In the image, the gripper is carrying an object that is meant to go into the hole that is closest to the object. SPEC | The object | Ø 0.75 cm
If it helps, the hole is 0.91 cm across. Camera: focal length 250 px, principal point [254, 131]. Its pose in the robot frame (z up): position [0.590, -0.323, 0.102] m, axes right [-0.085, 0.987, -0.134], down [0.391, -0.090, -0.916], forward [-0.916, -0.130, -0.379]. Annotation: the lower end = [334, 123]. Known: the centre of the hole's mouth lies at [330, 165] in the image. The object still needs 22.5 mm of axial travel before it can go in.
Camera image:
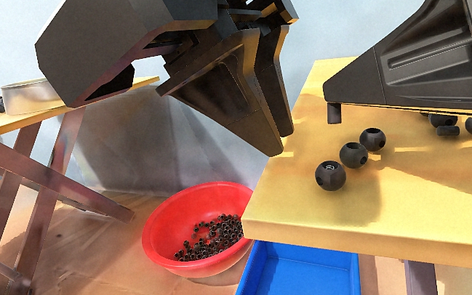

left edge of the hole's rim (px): [322, 164]
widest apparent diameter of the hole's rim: 16 px
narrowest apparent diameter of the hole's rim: 8 px
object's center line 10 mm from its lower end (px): [333, 106]
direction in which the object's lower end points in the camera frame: [0.02, 1.00, -0.03]
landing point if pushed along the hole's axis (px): [335, 158]
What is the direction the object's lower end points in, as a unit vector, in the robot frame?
[0.42, -0.06, -0.91]
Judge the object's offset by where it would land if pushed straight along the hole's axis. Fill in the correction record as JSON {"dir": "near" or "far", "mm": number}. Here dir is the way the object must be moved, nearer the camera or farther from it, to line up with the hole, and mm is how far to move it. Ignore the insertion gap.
{"dir": "near", "mm": 8}
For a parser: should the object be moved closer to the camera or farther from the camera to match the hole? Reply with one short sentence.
It should be moved closer to the camera.
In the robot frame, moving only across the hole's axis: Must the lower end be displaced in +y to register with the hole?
no
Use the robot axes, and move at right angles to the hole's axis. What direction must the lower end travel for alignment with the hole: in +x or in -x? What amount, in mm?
+x, 8 mm
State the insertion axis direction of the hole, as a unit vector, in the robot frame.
[0.00, 0.00, -1.00]
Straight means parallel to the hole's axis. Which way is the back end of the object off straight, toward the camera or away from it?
Away from the camera, by 24.9°.
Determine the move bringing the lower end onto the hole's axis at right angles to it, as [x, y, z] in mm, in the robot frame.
[7.5, -4.2, 0.0]
